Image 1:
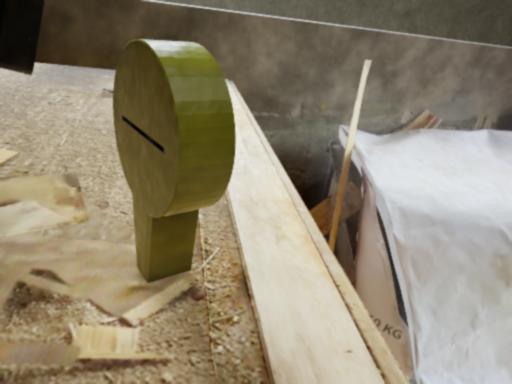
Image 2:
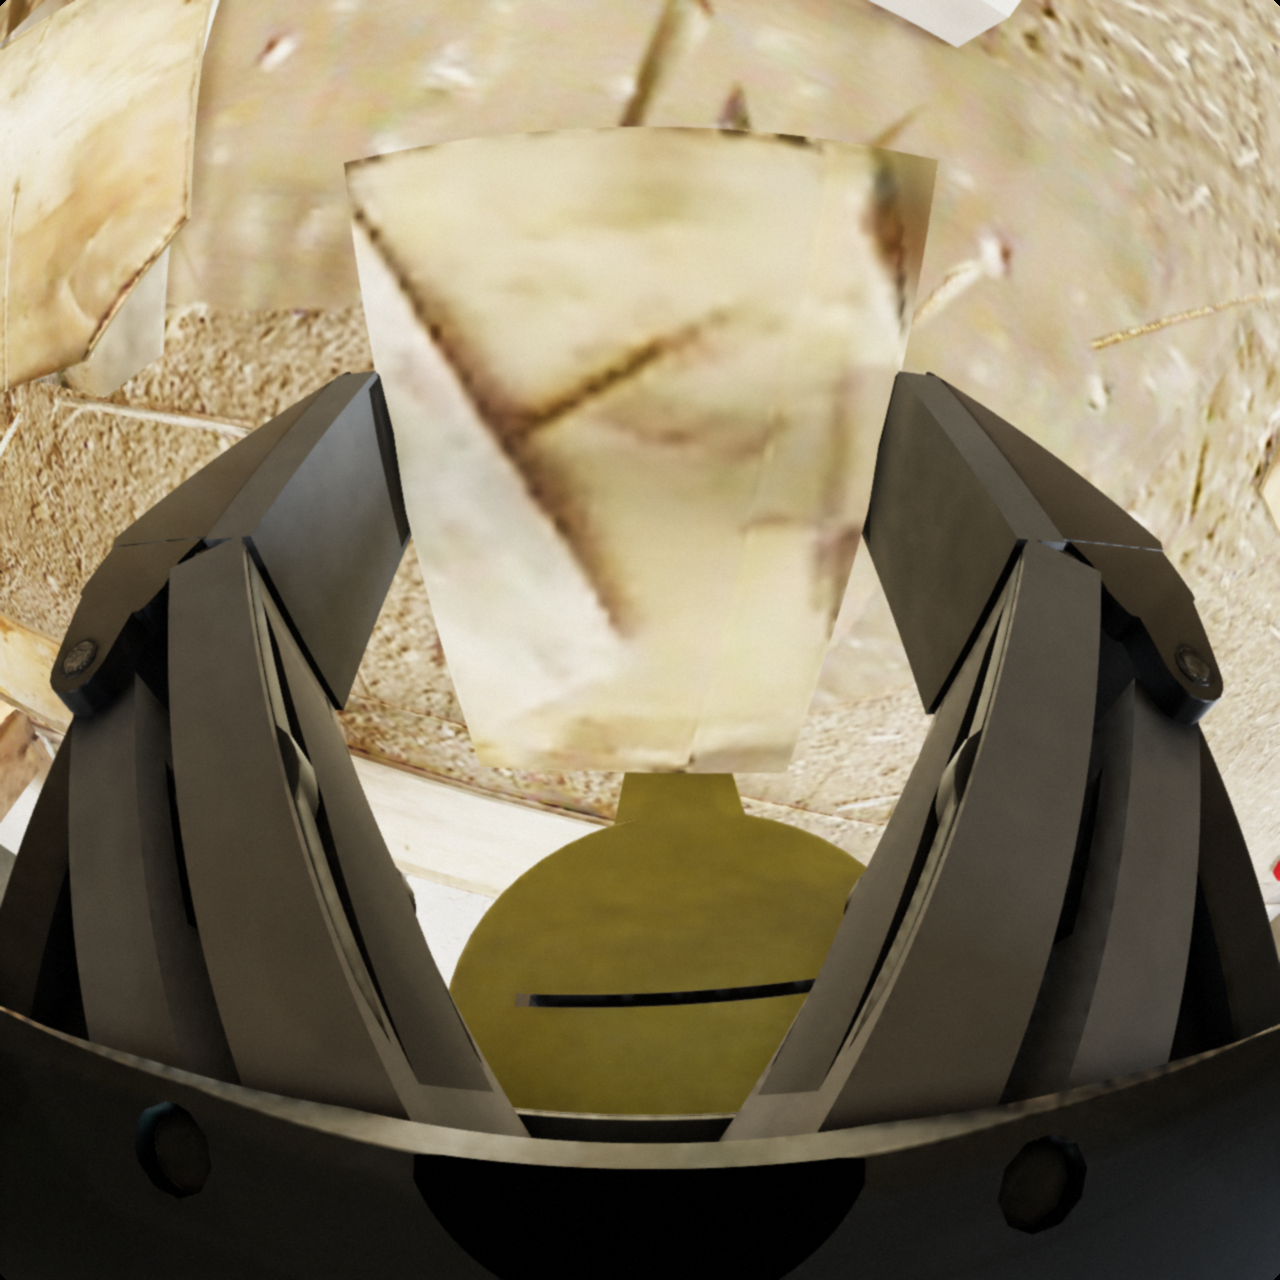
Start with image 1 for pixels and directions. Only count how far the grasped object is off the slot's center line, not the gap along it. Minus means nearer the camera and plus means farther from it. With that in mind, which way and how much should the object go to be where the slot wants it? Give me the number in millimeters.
-6.6 mm

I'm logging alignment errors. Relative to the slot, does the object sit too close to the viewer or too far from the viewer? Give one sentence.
It sits too far from the viewer.

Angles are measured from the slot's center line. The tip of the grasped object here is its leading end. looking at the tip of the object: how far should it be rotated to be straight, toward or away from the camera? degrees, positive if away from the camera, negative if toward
+8°

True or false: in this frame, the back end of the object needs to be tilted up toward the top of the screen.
False

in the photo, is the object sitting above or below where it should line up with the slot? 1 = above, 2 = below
2

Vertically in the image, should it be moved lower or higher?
Higher

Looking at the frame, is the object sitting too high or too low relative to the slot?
Too low
